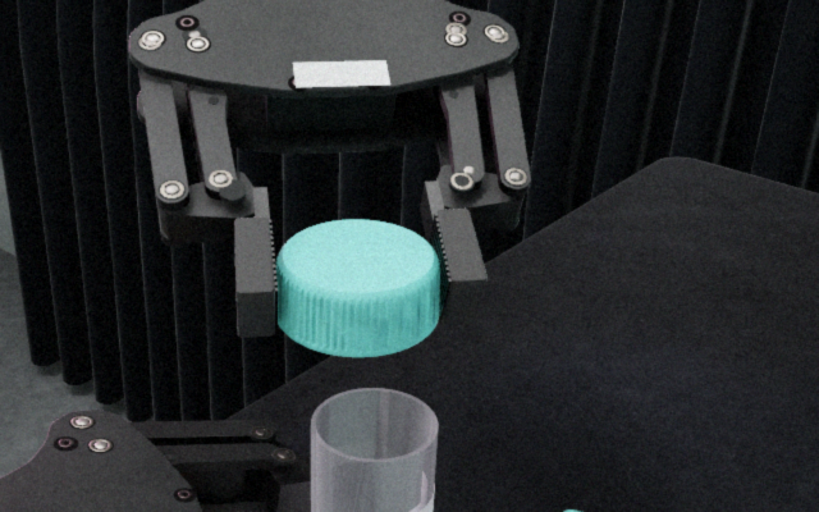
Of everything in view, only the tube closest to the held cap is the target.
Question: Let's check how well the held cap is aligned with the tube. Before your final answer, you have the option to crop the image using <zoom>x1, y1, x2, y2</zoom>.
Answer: <zoom>220, 190, 520, 490</zoom>
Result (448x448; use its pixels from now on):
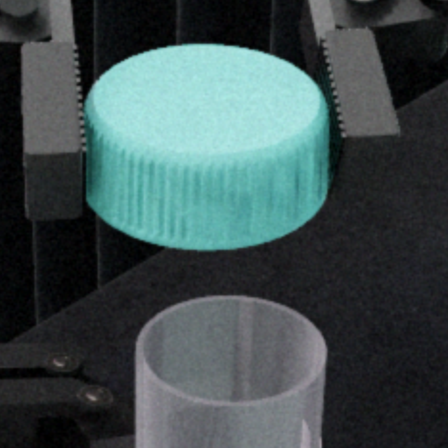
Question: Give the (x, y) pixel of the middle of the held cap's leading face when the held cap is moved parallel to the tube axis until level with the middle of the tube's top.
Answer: (202,341)
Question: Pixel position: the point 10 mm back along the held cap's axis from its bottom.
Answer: (206,120)
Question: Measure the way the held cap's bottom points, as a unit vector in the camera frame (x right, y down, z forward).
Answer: [-0.04, 0.87, 0.48]
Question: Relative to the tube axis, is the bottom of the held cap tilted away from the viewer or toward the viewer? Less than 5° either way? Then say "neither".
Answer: neither
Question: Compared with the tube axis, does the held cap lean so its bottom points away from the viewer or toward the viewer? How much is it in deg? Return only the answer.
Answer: away, 2.6°
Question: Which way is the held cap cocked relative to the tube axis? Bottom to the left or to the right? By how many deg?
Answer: left, 0.2°
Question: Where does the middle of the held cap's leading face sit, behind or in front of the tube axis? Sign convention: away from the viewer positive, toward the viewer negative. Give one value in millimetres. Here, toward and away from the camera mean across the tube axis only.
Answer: 1.3
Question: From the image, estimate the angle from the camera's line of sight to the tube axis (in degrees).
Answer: 54.6°
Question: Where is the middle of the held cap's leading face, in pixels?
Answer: (205,181)
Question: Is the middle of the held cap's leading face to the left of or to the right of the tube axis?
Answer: left
